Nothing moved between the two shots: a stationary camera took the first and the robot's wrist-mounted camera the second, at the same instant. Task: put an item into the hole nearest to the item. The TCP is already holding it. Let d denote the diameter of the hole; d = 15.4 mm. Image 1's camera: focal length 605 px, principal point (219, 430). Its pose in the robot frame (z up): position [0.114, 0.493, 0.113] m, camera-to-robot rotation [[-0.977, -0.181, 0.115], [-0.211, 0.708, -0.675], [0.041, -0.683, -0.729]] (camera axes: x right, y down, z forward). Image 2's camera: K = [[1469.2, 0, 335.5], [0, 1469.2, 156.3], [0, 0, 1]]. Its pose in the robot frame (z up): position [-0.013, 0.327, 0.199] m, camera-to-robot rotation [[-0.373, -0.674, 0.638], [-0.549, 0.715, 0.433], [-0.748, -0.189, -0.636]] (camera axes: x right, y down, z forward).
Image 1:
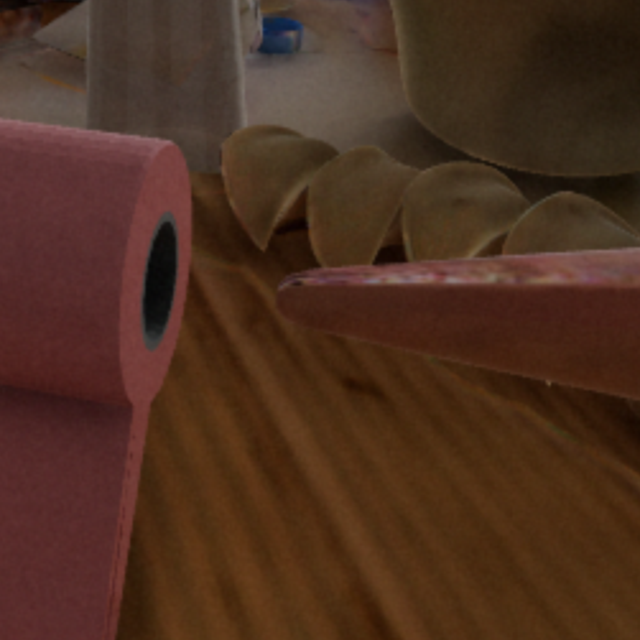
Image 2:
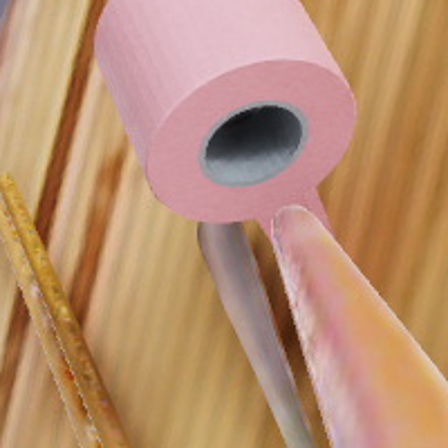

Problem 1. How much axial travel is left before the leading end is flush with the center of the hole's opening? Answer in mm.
15 mm

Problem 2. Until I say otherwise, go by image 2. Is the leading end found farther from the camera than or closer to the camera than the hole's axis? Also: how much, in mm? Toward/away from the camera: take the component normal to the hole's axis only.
closer, 1 mm

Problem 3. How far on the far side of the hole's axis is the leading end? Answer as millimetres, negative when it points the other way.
-1

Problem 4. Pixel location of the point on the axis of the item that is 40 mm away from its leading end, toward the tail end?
(393, 423)

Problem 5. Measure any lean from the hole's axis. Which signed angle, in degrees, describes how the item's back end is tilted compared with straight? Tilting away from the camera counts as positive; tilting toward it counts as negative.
-5°

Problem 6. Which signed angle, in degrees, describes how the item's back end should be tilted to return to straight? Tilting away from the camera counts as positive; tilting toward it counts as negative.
+5°

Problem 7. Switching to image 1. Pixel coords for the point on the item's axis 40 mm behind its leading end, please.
(615, 322)

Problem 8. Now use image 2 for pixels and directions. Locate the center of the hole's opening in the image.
(253, 144)

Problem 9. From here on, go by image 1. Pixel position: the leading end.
(277, 296)

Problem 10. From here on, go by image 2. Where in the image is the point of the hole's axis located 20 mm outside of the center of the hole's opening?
(301, 239)

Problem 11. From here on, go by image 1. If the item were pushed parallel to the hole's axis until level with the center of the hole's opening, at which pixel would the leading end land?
(161, 278)

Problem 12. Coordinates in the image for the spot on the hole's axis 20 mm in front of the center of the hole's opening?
(314, 307)

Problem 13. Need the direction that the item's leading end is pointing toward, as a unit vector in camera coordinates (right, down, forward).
[-0.99, -0.10, 0.12]

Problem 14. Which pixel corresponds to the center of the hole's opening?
(161, 283)

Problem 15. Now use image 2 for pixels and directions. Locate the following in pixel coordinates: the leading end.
(286, 213)

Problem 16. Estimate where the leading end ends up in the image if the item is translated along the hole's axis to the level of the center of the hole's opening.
(250, 143)

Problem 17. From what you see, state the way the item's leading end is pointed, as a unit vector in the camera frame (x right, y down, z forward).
[-0.35, -0.62, 0.70]
